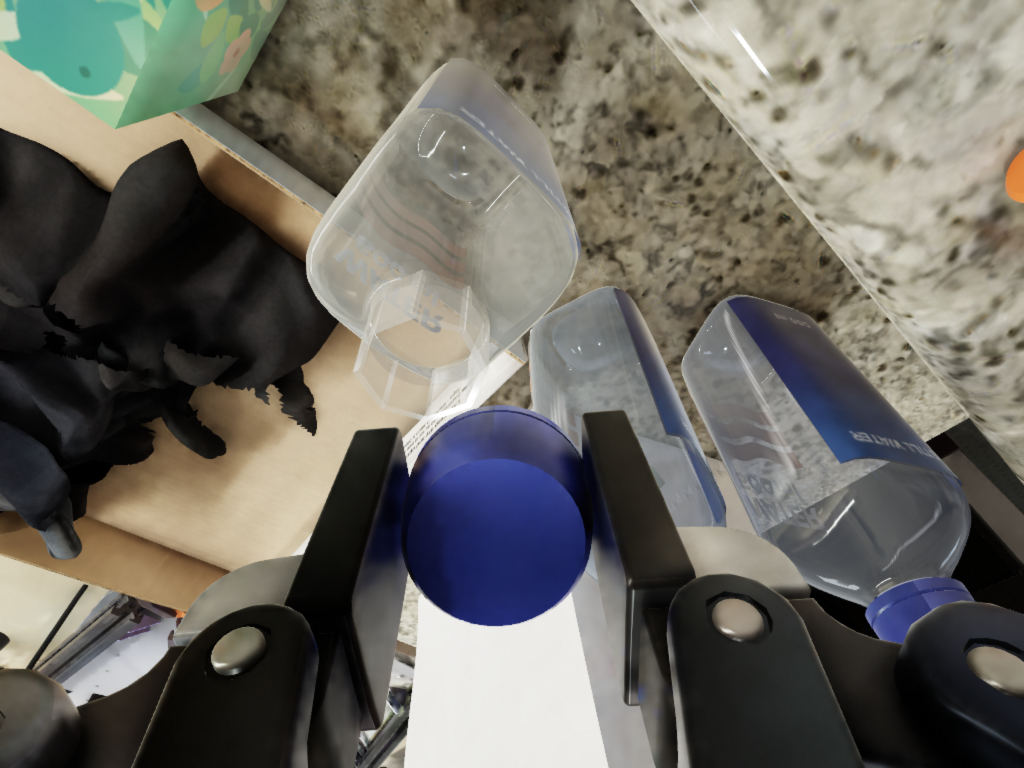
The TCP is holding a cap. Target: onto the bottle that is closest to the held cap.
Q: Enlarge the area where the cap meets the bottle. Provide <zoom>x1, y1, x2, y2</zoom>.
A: <zoom>330, 150, 790, 610</zoom>
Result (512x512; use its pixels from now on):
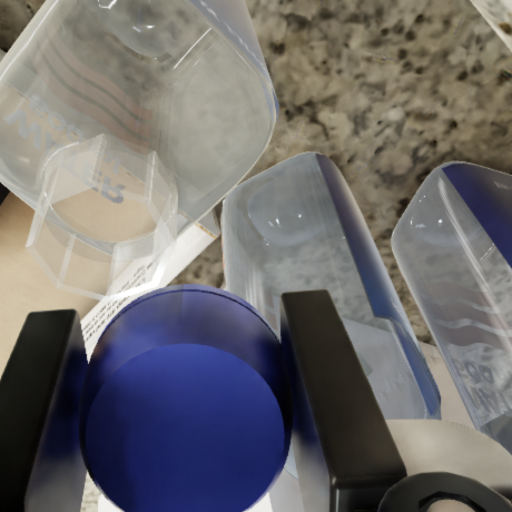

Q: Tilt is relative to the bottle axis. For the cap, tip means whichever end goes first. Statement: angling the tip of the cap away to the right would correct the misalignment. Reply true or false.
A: false

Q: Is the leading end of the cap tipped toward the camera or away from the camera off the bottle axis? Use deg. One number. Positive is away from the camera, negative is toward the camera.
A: 27.4

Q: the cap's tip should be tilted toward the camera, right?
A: yes

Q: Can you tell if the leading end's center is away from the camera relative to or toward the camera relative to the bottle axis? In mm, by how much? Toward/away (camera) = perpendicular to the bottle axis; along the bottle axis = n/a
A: away, 10.6 mm

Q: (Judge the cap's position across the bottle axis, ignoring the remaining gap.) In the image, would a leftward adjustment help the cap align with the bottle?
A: Yes

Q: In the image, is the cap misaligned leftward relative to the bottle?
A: No

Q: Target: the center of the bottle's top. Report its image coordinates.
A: (101, 245)

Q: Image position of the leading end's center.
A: (188, 378)

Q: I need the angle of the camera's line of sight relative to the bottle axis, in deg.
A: 36.4 deg

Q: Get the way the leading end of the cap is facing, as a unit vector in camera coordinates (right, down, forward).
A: [0.00, -0.16, 0.99]

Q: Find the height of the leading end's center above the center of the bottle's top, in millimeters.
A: 19.3 mm

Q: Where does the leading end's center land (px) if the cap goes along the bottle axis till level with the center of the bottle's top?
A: (188, 299)
